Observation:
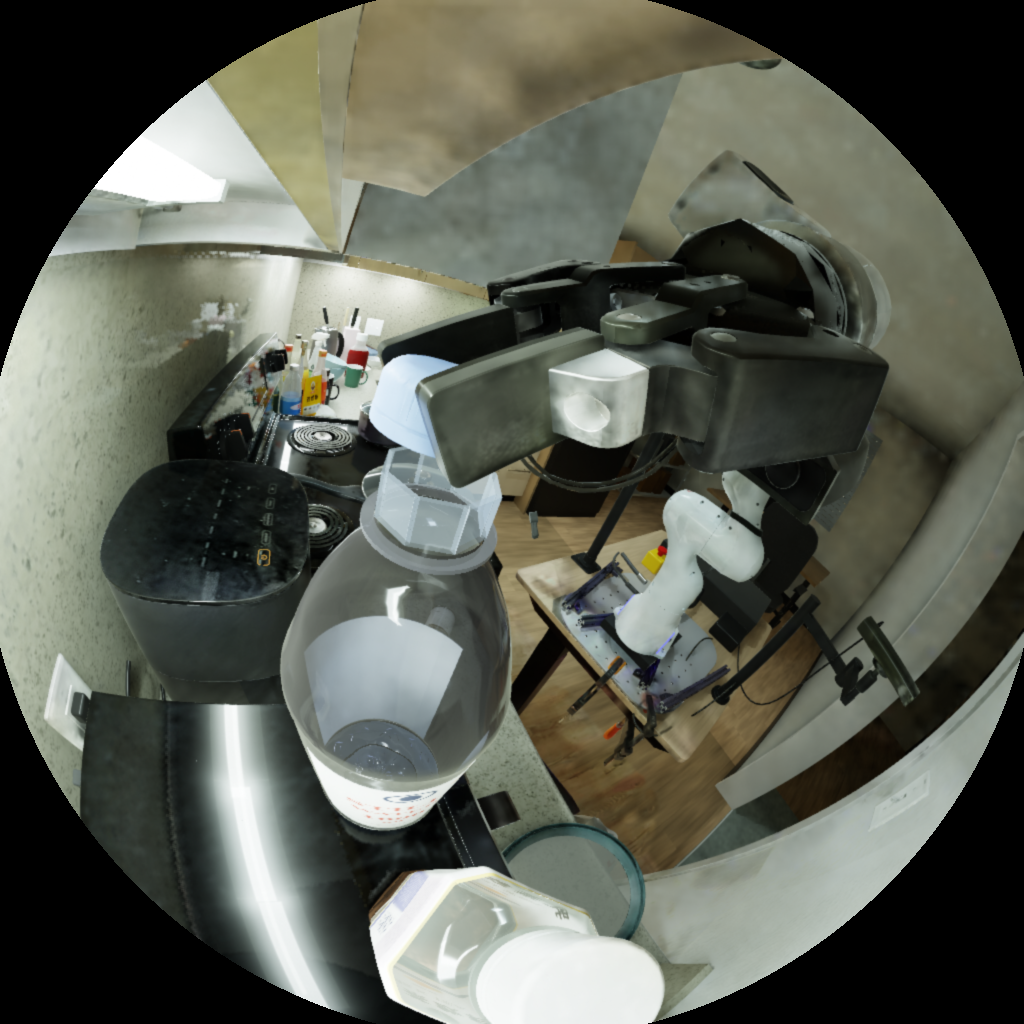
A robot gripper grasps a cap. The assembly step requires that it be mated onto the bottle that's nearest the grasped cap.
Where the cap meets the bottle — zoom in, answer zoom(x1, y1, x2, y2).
zoom(360, 370, 580, 590)
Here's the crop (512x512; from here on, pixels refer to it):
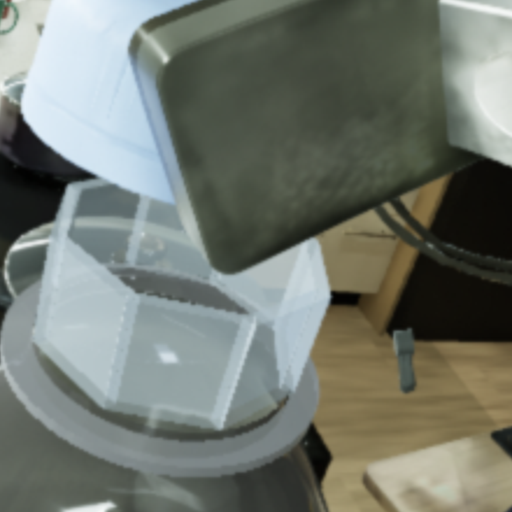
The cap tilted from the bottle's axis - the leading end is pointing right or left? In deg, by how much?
4 deg left
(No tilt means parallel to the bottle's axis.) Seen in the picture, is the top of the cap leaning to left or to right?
right
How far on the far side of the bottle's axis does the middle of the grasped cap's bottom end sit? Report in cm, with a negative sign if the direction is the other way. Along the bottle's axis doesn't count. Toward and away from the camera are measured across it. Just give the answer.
+1.32
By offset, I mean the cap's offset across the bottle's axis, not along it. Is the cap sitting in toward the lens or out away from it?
out
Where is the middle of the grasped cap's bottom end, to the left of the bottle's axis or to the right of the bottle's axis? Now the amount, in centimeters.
0.43 cm left
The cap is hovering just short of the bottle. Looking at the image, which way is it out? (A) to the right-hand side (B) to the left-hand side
B
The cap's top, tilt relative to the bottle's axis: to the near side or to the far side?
Far side
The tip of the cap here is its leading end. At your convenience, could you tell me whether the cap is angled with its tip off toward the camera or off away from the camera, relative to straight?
Toward
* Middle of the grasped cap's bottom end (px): (172, 141)
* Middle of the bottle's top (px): (193, 236)
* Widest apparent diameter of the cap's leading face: 310 px
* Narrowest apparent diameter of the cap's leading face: 107 px
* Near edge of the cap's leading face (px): (152, 202)
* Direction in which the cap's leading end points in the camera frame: [-0.39, 0.80, 0.45]
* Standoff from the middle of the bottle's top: 0.33 cm
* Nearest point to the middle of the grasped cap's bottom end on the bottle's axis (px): (202, 205)
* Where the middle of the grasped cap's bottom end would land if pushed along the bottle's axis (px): (165, 169)
